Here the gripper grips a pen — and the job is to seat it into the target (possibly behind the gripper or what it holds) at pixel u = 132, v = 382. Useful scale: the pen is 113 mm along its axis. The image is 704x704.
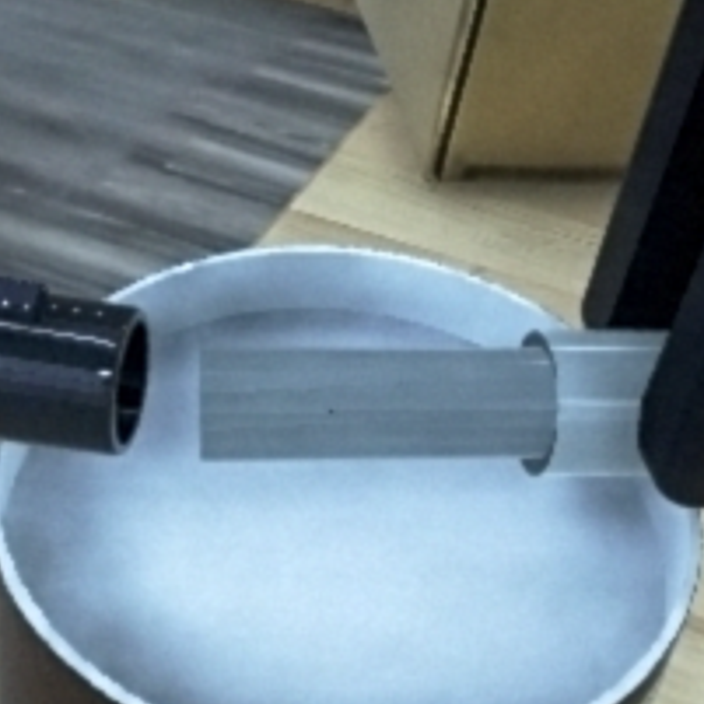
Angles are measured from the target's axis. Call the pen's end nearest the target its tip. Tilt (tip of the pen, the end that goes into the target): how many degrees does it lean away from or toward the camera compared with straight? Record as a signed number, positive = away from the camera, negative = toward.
-8°
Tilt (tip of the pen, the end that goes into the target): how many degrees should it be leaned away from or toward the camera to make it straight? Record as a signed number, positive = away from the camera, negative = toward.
8°
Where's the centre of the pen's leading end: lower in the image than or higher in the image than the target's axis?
lower
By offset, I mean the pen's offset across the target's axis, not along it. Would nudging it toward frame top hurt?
No
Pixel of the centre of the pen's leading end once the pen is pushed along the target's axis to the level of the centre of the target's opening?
(120, 393)
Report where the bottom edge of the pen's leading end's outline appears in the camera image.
(201, 463)
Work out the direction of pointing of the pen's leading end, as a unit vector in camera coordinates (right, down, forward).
[-0.99, 0.01, -0.12]
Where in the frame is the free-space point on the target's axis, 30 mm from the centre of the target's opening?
(497, 436)
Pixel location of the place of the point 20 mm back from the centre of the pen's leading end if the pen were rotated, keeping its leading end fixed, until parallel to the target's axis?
(456, 443)
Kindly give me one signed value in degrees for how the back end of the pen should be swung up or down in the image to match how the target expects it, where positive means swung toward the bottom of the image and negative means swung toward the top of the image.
+9°
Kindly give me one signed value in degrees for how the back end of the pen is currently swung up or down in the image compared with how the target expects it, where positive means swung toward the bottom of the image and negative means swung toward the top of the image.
-9°
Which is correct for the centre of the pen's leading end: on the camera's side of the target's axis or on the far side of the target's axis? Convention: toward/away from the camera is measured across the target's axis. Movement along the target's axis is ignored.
camera's side
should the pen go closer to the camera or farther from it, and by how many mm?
farther from the camera, 4 mm
